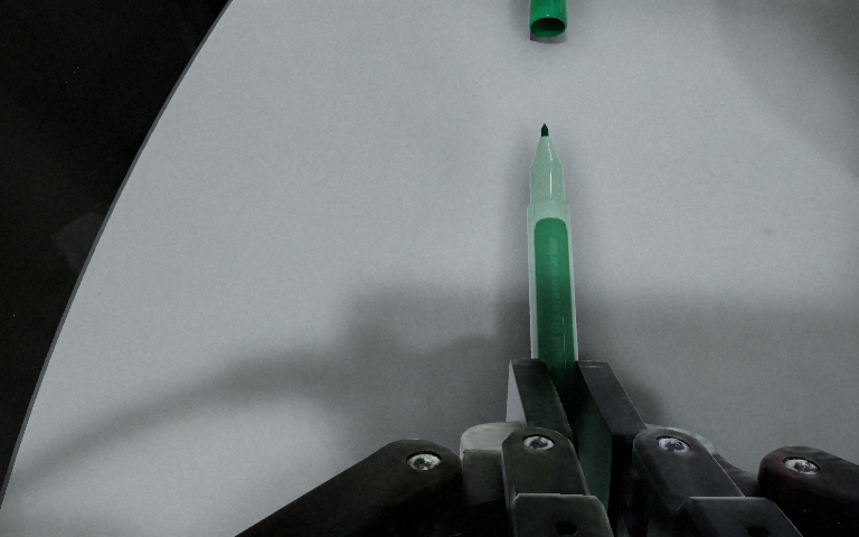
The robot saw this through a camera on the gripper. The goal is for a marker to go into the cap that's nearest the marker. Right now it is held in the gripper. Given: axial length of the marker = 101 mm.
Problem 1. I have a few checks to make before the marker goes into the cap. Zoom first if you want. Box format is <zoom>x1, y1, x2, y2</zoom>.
<zoom>440, 0, 750, 310</zoom>
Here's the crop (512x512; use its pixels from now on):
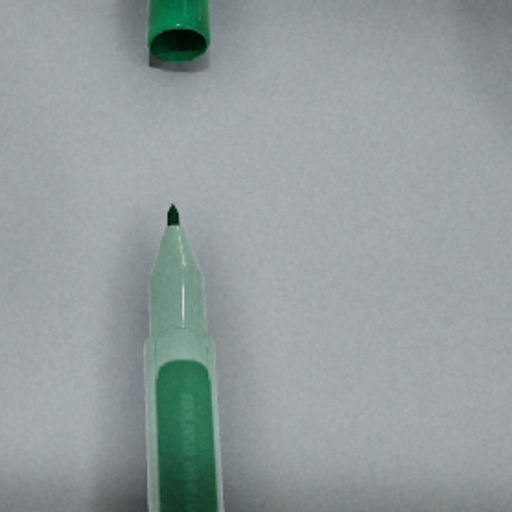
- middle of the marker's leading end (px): (172, 202)
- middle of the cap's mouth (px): (178, 45)
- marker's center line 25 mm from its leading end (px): (178, 345)
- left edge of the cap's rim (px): (150, 46)
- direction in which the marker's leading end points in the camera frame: [0.02, -0.91, 0.41]
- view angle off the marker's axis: 56°
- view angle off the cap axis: 56°
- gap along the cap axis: 29.7 mm
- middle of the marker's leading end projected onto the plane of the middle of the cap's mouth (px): (172, 36)
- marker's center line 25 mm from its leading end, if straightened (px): (172, 354)

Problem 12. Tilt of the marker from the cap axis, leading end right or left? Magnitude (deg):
2° left

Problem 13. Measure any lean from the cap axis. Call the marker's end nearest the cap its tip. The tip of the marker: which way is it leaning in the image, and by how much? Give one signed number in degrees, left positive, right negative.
2°

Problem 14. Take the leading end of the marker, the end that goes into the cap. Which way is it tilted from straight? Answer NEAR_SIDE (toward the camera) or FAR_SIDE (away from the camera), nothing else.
FAR_SIDE

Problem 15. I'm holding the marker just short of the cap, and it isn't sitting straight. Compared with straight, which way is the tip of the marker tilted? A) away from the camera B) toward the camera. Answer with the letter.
A

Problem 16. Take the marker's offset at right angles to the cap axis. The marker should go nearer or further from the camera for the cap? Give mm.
Further, 2.5 mm.

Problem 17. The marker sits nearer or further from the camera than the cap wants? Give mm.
Nearer, 2.5 mm.
